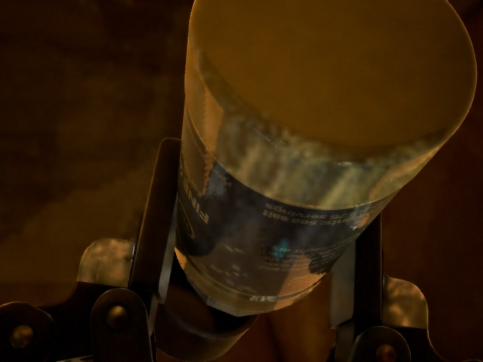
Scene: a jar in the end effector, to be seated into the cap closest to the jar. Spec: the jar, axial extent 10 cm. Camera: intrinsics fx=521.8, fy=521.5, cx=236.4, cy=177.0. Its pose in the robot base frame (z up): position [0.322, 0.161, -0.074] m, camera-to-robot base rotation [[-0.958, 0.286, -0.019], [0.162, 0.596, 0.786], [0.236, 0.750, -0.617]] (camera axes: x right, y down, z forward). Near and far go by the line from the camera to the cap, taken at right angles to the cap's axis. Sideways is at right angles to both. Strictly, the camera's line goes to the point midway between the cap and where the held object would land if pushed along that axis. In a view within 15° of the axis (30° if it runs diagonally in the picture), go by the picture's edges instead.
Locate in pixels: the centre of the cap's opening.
(208, 280)
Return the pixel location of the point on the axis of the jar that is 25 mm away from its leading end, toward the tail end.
(255, 226)
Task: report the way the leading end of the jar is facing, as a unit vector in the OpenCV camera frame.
[-0.13, 0.47, 0.87]
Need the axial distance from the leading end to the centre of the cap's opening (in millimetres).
24.3
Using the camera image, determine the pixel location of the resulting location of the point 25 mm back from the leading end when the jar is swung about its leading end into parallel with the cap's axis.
(280, 208)
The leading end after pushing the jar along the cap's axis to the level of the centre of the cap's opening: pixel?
(211, 295)
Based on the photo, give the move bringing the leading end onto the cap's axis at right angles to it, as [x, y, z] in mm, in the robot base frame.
[0.0, 0.0, -6.1]
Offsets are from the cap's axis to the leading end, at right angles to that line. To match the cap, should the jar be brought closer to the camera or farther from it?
Farther
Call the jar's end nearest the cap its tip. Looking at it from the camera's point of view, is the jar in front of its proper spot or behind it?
front
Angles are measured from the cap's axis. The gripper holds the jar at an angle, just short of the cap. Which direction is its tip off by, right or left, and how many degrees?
Right, 6 degrees
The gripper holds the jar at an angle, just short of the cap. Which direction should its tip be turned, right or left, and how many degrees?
Left, 6 degrees
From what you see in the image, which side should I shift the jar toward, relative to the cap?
The left
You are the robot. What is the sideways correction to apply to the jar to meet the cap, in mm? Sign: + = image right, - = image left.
-4.2 mm
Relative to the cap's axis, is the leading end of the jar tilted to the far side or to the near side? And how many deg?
24 degrees to the far side
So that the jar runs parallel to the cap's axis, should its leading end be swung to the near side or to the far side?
Near side
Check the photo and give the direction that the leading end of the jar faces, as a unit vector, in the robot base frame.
[0.25, 0.94, -0.22]
